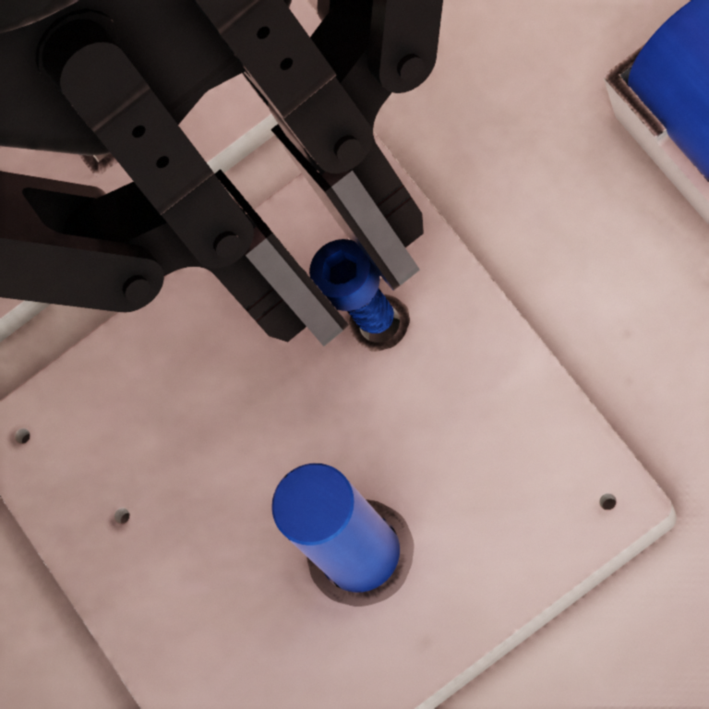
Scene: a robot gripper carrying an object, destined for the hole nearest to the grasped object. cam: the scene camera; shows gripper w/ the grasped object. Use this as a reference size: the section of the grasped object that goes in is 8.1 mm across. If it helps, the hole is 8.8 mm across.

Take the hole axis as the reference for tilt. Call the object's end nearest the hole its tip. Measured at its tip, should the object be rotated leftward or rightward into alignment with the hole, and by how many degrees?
Leftward, 2°
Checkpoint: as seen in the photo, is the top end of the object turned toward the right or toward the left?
left
